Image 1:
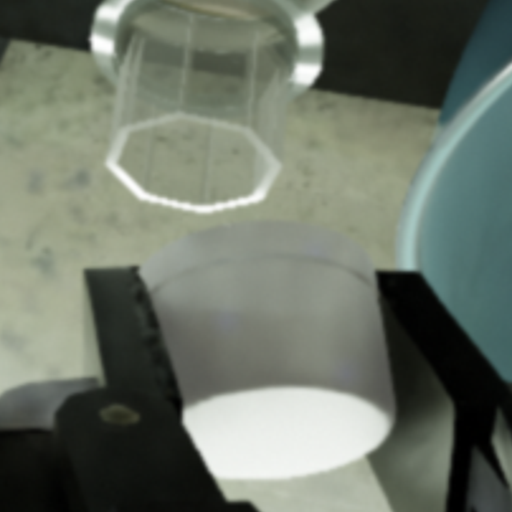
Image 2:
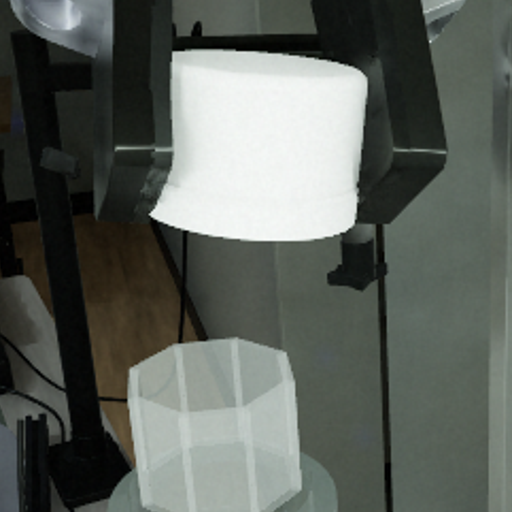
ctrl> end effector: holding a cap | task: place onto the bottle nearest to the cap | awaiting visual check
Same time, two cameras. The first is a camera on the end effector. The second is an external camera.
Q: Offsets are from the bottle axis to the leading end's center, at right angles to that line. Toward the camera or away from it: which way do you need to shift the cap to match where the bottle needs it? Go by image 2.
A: Toward

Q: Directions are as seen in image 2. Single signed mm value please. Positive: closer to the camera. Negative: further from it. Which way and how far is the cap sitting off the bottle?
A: -8

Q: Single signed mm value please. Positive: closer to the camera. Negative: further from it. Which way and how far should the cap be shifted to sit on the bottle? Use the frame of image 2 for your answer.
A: 8

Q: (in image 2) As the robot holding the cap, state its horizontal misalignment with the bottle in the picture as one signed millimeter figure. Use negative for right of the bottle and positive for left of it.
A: -7 mm

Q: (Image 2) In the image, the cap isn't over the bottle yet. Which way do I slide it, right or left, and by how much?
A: Left, 7 mm

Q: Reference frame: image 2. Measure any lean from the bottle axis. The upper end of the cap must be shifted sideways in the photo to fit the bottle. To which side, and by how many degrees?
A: Left, 9°

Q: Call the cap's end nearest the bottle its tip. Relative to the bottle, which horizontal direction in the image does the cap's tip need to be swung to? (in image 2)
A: Right

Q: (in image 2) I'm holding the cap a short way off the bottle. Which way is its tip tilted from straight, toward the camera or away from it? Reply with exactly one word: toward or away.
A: toward
